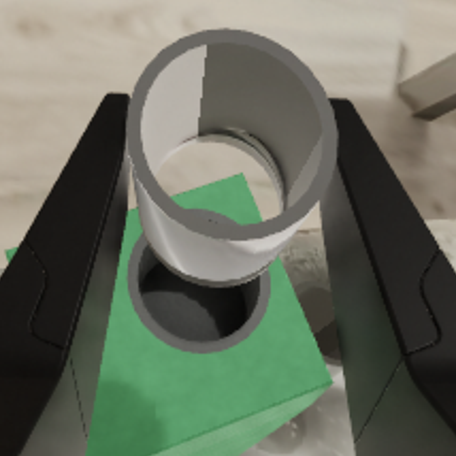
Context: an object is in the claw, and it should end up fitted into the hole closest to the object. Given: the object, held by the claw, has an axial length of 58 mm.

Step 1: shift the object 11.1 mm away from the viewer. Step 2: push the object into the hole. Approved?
No. Swing the object's back end 10 degrees away from the viewer, pivoting on its leading end. Then make that move, and guide it straight in.
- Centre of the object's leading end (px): [213, 207]
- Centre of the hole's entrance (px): [198, 278]
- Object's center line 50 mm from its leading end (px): [228, 144]
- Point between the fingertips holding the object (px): [213, 112]
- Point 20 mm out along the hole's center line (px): [203, 257]
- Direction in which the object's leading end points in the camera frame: [-0.05, 0.30, 0.95]
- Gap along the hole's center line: 86.4 mm
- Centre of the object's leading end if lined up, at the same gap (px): [227, 163]
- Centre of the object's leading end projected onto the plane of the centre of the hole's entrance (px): [188, 312]
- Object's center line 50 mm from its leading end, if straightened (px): [240, 98]
